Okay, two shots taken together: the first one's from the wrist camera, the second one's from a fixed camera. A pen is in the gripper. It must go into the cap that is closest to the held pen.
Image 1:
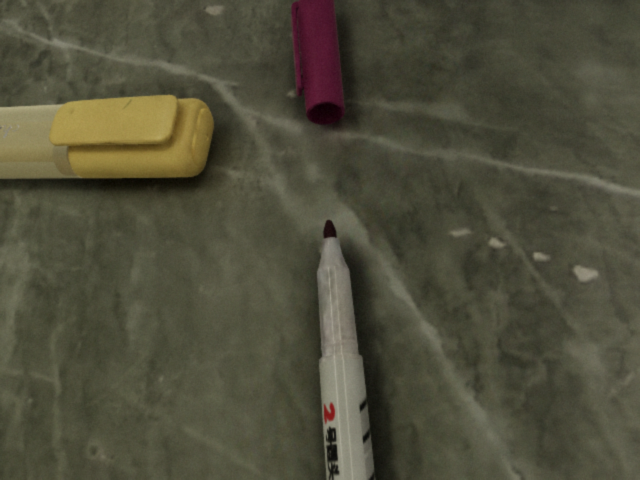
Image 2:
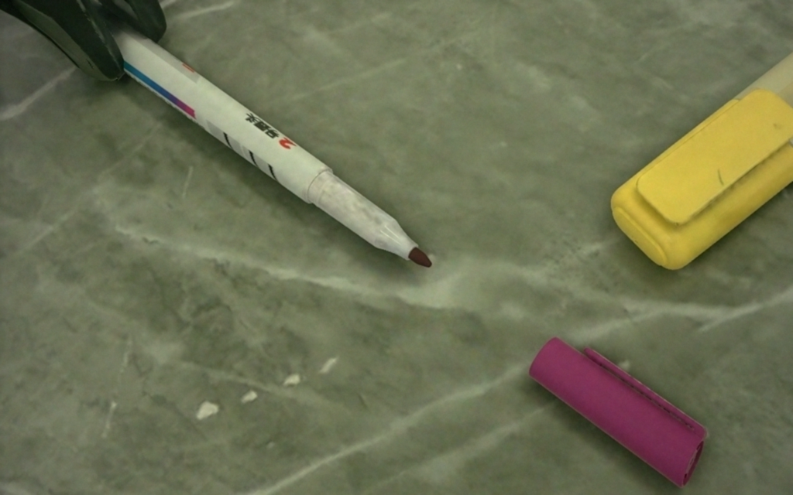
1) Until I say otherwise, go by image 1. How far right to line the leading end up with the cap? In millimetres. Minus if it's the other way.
+1.8
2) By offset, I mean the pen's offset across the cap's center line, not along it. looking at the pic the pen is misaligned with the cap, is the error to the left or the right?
to the left
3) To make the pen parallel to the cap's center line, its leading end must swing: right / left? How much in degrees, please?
0 degrees
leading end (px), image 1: [328, 220]
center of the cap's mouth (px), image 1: [325, 113]
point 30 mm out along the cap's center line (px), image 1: [334, 209]
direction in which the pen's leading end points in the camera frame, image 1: [-0.07, -0.91, 0.40]
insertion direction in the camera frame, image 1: [-0.07, -0.91, 0.40]
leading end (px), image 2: [431, 265]
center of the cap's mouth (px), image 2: [543, 356]
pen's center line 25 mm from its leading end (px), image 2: [350, 208]
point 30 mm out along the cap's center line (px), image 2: [440, 282]
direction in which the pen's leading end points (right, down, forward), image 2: [0.76, 0.54, -0.37]
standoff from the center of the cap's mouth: 33.7 mm
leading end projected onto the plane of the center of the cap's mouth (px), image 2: [546, 348]
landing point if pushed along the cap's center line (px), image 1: [318, 110]
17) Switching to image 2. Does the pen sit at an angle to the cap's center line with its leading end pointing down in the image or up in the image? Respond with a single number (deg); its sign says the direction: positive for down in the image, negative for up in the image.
0
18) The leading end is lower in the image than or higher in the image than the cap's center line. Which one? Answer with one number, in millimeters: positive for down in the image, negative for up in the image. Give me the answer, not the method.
-2.0
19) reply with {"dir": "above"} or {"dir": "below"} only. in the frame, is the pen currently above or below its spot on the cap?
{"dir": "above"}
